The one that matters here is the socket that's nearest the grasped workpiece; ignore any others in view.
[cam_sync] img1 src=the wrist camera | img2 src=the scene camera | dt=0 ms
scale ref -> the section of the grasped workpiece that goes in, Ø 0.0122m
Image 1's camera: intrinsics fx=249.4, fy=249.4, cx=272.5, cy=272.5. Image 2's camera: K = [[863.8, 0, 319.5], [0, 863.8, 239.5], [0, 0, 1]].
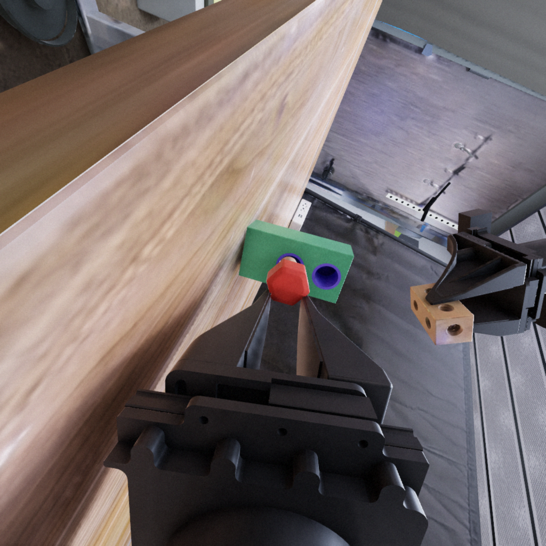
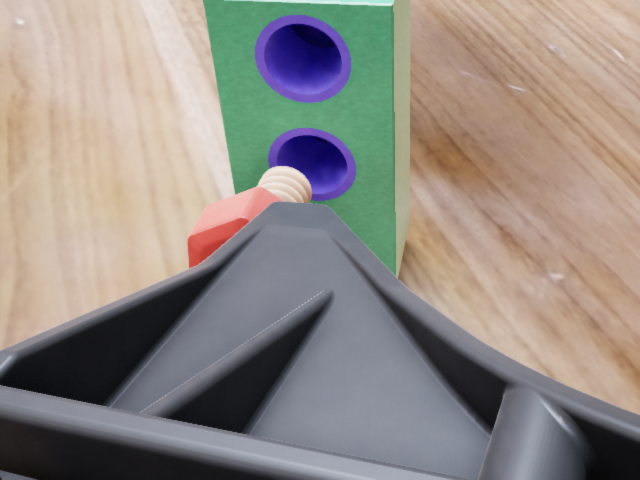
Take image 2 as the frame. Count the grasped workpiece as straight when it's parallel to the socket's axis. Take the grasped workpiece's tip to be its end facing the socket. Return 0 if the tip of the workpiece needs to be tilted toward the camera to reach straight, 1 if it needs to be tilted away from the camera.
0
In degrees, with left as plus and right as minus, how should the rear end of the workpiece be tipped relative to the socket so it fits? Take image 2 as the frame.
-2.8°
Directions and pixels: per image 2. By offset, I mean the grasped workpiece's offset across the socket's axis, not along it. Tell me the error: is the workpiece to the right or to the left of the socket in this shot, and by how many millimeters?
To the left, 4 millimeters
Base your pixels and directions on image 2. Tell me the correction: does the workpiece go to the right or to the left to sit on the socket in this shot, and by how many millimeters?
To the right, 4 millimeters
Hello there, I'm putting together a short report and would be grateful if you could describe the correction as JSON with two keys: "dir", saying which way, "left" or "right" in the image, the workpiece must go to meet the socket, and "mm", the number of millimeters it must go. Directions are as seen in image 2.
{"dir": "right", "mm": 4}
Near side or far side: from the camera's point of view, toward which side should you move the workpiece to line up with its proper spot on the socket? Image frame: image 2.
Near side
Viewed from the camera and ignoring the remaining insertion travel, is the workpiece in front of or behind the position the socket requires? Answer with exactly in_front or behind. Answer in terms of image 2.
behind
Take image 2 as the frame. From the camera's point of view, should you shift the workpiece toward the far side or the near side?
The near side
